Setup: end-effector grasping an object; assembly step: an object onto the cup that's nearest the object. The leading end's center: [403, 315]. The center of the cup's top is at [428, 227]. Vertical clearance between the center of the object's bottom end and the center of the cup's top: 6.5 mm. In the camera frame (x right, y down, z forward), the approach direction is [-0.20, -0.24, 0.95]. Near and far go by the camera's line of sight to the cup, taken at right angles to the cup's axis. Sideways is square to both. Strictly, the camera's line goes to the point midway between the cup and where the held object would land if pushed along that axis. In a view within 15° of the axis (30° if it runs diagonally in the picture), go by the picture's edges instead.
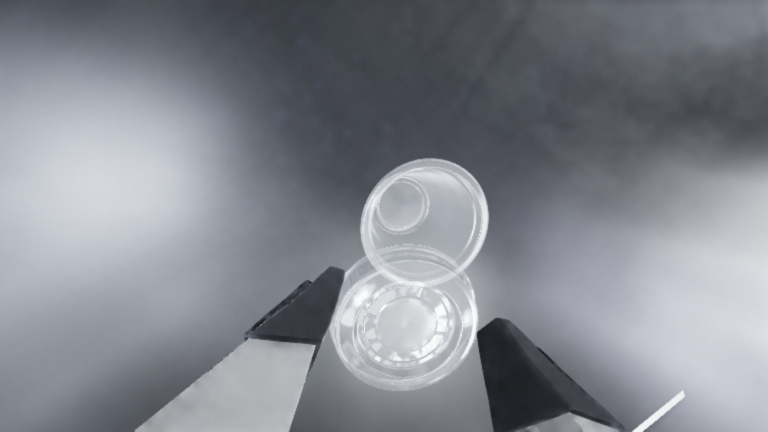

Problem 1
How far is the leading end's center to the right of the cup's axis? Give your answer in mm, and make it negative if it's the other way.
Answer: -23.0

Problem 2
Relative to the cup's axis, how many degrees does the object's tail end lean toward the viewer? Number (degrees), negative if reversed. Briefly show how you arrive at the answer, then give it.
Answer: Leading end at [403, 315]
10 mm back along its center line: [409, 336]
If it were straight, that would be at [413, 337]
The difference has a component of 2.6 px toward the viewer
At about 2.87 px/mm, that's 2.6 / 2.87 = 0.9 mm
Its tail end leans asin(0.9 / 10) = 5° that way, so its leading end points away from the viewer
Final answer: +5

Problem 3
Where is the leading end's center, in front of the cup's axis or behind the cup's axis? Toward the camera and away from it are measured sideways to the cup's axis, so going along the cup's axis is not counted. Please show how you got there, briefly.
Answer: Leading end at [403, 315], cup at [428, 227]
Gap along the axis ≈ 6.5 mm
Pushed straight on, it lands at [398, 304]
Its miss has a component of 45.3 px away from the viewer
Scale that way ≈ 2.63 px/mm
Offset = 45.3 / 2.63 = 17.2 mm
Final answer: behind

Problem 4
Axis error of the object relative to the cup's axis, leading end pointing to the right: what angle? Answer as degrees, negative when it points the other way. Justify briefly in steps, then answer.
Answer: Leading end at [403, 315]
10 mm back along its center line: [409, 336]
If it were straight, that would be at [413, 337]
The difference has a component of 2.3 px to the left
At about 3.54 px/mm, that's 2.3 / 3.54 = 0.6 mm
Its tail end leans asin(0.6 / 10) = 3° that way, so its leading end points to the right
Final answer: +3
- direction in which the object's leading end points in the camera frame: [-0.09, -0.21, 0.97]
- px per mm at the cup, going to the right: 3.1
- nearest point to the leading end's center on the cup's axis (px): [436, 233]
